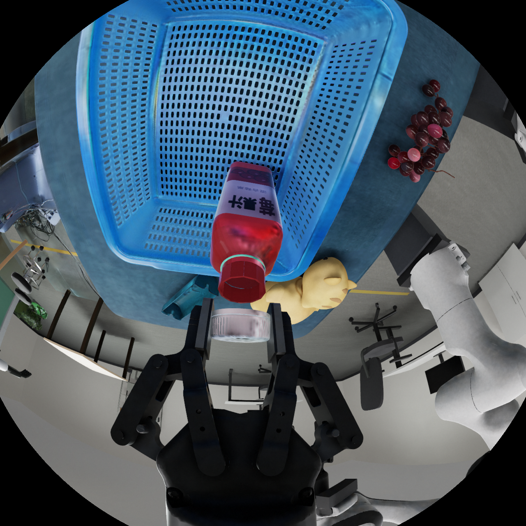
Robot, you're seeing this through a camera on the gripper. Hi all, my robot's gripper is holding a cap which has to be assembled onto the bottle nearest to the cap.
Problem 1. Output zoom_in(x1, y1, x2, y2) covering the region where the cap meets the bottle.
zoom_in(180, 260, 290, 370)
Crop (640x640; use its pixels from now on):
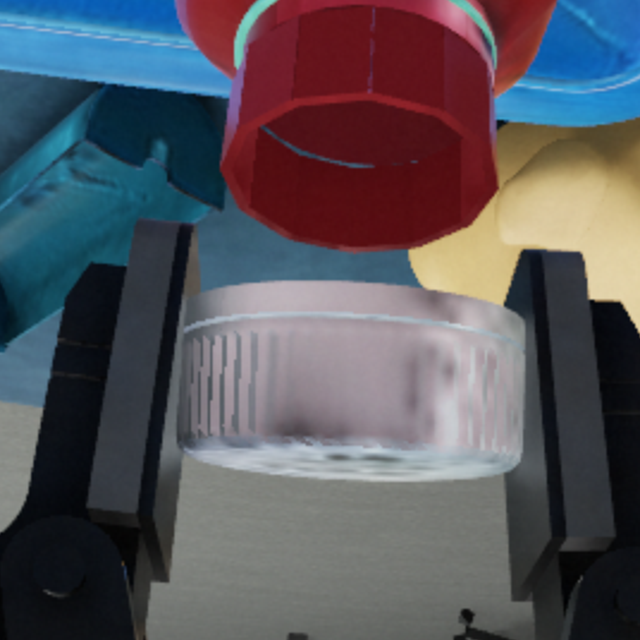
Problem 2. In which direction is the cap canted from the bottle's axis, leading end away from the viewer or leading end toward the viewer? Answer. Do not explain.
toward
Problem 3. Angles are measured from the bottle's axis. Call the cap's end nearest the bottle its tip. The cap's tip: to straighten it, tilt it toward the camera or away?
Away, by 15.6°.
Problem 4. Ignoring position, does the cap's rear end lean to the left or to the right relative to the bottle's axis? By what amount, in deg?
0.4 degrees left
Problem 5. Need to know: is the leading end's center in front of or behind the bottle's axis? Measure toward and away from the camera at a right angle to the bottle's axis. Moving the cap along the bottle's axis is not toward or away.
behind
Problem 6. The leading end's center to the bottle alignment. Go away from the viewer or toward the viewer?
toward
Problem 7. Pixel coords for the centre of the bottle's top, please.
(359, 180)
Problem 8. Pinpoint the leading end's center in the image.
(353, 323)
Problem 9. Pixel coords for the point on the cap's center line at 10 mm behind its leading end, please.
(350, 408)
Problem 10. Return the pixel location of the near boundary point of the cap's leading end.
(354, 281)
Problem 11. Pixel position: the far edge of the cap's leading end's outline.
(352, 355)
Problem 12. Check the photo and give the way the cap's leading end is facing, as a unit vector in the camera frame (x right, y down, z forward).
[0.01, -0.89, 0.46]
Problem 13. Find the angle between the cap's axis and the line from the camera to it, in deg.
77.7
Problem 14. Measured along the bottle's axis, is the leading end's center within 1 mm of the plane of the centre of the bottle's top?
no
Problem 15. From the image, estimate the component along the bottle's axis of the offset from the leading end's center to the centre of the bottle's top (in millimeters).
17.7
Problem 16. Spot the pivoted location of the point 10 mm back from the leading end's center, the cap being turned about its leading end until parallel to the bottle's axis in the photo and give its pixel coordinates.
(350, 401)
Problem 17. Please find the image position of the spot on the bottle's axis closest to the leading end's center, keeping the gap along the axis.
(354, 307)
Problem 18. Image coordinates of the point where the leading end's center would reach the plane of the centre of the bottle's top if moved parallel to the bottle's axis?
(358, 198)
